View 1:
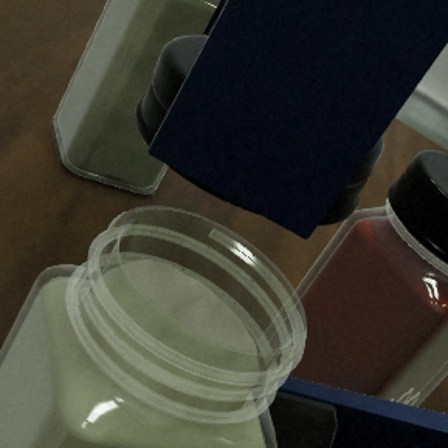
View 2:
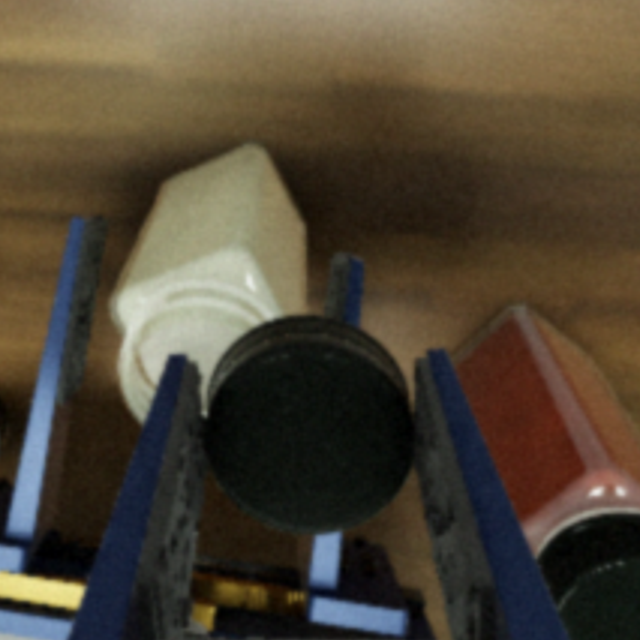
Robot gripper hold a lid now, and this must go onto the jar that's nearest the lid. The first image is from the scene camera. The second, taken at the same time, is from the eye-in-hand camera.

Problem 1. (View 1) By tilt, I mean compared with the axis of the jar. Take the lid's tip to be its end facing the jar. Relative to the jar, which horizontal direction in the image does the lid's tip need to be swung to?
Left
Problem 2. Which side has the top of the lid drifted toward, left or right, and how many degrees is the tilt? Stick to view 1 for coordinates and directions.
Left, 7°
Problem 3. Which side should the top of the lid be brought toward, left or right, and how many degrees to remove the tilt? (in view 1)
Right, 7°
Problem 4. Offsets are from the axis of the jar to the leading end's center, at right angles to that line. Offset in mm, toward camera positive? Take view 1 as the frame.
-23.4 mm
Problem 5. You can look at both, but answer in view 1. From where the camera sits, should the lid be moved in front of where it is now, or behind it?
in front
